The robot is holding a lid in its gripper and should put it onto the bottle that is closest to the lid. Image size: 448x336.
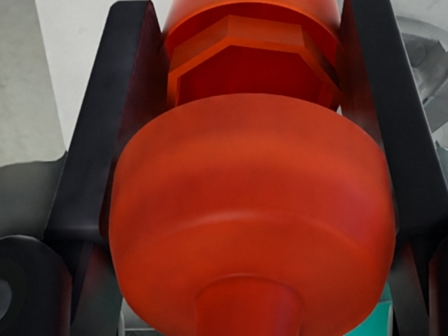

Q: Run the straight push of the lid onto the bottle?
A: Yes. It's lined up and straight, so guide it straight on.
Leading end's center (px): x=253, y=196
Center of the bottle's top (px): x=251, y=111
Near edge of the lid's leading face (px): x=251, y=88
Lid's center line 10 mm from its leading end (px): x=252, y=270
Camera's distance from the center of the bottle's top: 7.5 cm
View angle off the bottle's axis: 42°
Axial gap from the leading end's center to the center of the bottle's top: 17.3 mm
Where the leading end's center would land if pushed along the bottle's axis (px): x=252, y=106
